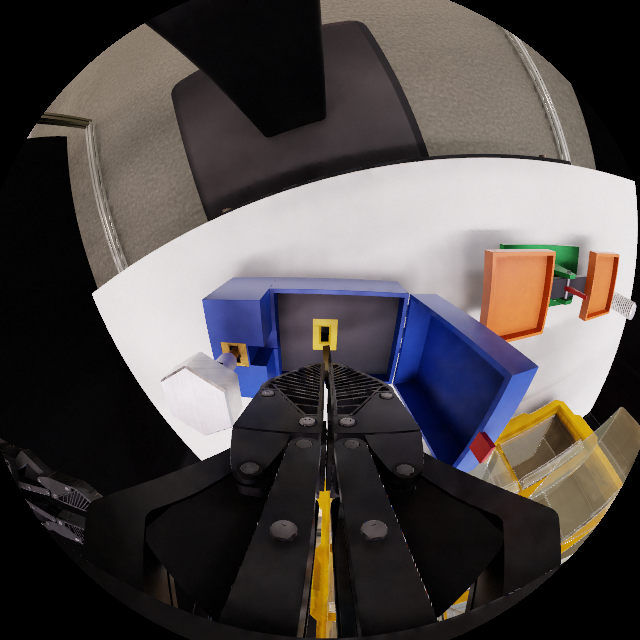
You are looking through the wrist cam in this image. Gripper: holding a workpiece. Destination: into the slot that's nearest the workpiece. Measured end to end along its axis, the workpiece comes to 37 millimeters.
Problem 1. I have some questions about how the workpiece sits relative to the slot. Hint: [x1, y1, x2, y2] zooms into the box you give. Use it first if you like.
[260, 310, 380, 430]
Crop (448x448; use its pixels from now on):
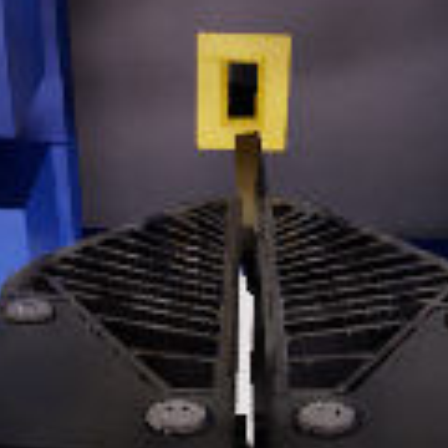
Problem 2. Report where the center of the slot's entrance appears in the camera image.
[242, 94]
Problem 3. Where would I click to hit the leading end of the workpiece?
[250, 162]
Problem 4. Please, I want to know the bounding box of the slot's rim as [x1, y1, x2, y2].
[222, 60, 263, 126]
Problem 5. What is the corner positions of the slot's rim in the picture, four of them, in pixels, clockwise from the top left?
[223, 60], [263, 61], [260, 126], [222, 125]
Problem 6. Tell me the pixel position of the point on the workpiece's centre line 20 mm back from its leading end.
[250, 214]
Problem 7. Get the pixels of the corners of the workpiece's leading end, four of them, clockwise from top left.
[234, 133], [259, 130], [267, 190], [242, 193]
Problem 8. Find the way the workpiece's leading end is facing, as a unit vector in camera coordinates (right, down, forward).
[0.03, -0.27, 0.96]
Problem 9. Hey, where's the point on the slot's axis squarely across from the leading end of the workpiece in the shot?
[239, 161]
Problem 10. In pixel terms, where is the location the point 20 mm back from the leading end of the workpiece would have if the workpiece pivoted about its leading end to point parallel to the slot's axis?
[249, 232]
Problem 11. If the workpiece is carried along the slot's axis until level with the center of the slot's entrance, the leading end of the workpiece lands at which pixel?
[252, 95]
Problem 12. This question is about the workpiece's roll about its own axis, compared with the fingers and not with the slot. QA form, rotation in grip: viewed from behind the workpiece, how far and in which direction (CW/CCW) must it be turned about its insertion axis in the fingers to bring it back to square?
9° CW
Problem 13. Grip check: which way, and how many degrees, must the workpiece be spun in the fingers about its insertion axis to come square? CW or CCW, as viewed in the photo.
CW 9°
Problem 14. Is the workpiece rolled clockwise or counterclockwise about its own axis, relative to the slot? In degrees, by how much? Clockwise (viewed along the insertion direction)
9° counterclockwise
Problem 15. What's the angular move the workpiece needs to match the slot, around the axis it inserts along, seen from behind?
9 degrees clockwise
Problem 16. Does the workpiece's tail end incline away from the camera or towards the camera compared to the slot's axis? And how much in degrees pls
9° towards
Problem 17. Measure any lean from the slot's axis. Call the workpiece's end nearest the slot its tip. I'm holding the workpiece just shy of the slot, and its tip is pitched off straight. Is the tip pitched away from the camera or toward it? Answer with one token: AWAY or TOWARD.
AWAY
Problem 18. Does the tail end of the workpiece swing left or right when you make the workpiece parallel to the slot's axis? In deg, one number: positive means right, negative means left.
0
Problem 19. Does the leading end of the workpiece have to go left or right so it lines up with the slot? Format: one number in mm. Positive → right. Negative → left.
-2.0
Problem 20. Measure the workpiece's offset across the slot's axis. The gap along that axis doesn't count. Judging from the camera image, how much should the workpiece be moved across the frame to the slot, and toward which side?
2.0 mm toward the left
